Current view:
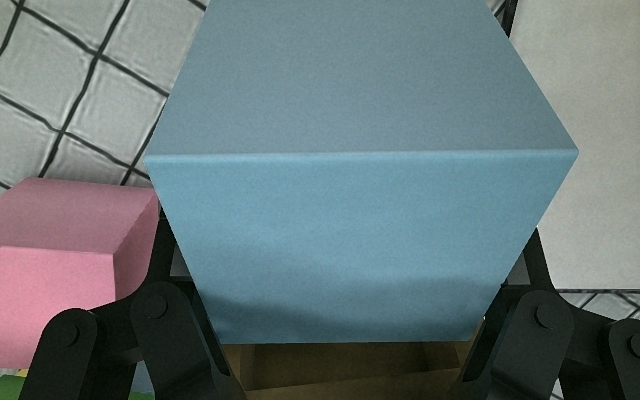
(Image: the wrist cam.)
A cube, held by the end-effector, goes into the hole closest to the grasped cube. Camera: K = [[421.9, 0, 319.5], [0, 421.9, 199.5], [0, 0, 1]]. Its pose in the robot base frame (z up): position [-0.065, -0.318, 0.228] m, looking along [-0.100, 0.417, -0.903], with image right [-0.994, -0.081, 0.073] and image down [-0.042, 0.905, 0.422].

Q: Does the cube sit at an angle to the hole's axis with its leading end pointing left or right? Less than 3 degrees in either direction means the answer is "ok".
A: ok
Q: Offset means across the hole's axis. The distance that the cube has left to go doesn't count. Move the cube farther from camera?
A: Yes
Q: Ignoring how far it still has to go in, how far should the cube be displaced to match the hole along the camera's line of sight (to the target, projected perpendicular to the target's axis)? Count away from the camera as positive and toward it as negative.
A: +3.5 mm
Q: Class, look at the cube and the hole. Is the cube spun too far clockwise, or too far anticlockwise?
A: clockwise
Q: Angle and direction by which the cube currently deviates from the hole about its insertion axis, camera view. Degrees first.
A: 6° clockwise
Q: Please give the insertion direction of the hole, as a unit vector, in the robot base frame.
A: [-0.11, 0.91, -0.40]
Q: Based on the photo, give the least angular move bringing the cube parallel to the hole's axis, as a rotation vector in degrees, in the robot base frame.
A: [-1, 0, 0]
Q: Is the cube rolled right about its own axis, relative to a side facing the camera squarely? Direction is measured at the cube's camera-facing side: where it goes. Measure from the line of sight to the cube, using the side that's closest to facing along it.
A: Yes
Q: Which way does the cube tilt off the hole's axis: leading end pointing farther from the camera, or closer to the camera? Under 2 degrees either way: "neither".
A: neither
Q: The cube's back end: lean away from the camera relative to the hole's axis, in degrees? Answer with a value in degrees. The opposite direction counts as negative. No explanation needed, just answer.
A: 1
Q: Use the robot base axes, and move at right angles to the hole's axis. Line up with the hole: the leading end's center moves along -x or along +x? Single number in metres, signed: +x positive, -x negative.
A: -0.0002
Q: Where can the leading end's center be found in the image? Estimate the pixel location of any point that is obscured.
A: (340, 244)
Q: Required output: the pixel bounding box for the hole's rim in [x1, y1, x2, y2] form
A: [239, 202, 461, 391]
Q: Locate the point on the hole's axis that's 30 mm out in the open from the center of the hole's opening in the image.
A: (340, 237)
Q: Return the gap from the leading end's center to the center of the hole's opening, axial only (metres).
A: 0.0310
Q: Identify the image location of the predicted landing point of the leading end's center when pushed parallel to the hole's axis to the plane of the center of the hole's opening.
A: (338, 289)
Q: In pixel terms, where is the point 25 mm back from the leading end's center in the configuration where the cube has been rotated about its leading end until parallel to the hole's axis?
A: (343, 194)
